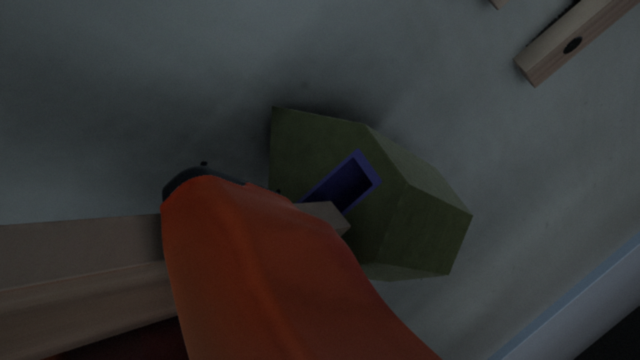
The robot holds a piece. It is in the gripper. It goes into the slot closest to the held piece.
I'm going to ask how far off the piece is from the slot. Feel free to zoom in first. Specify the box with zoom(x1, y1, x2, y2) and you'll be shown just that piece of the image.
zoom(170, 60, 470, 360)
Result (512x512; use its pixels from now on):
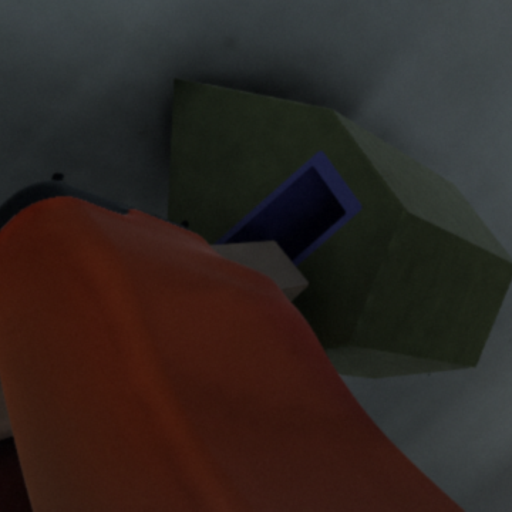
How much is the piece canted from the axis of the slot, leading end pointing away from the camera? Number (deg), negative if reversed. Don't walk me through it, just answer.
8
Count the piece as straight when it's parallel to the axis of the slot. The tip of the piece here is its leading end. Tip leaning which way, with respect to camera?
Away from the camera.
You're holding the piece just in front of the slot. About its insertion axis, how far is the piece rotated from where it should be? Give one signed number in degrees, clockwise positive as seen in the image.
-2°
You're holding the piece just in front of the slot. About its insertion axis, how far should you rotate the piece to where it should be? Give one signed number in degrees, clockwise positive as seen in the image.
+2°
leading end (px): x=245, y=306
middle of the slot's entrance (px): x=277, y=234
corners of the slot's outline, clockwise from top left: x=211, y=254, x=312, y=165, x=347, y=213, x=242, y=303
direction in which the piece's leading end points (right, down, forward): [0.40, 0.00, 0.91]
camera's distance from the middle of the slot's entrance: 13.9 cm
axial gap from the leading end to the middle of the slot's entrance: 4.0 mm
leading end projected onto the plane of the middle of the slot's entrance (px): x=260, y=309
